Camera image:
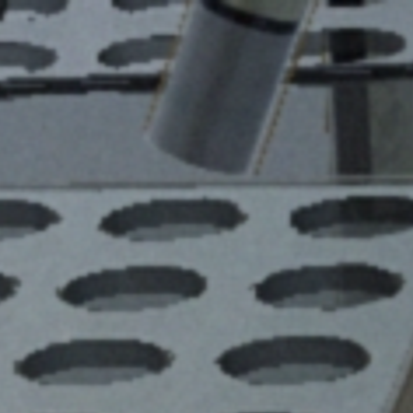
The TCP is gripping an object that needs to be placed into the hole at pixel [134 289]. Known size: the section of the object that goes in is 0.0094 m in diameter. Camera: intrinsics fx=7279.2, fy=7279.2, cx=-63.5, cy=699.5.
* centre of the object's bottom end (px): (200, 153)
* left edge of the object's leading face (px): (142, 135)
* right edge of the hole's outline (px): (209, 285)
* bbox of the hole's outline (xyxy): [61, 269, 208, 310]
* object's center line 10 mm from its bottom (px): (240, 36)
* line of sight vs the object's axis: 74 degrees
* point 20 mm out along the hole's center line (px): (119, 44)
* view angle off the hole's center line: 74 degrees
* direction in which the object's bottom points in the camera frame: [-0.31, 0.89, 0.35]
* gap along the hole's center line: 11.1 mm
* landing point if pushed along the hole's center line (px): (207, 288)
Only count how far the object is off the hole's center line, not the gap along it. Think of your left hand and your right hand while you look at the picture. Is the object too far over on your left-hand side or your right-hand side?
It's too far over on the right-hand side.
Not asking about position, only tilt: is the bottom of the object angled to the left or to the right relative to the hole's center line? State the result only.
left
